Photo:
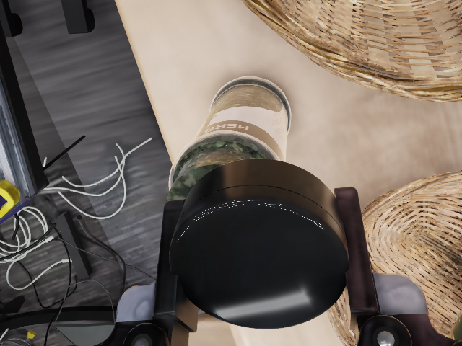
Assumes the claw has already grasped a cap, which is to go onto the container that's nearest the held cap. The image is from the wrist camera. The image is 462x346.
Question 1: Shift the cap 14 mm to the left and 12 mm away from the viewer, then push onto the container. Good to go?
Not yet. Swing the cap's back end 7 degrees toward the viewer, pivoting on its leading end. Then make that move, and slide it straight on.
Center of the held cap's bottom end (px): (261,226)
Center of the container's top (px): (220,215)
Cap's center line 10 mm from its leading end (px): (258,248)
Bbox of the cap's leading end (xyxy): [182, 157, 342, 282]
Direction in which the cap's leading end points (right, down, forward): [0.12, -0.54, 0.83]
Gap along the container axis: 21 mm
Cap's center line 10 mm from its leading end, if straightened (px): (258,245)
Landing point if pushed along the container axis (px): (265,195)
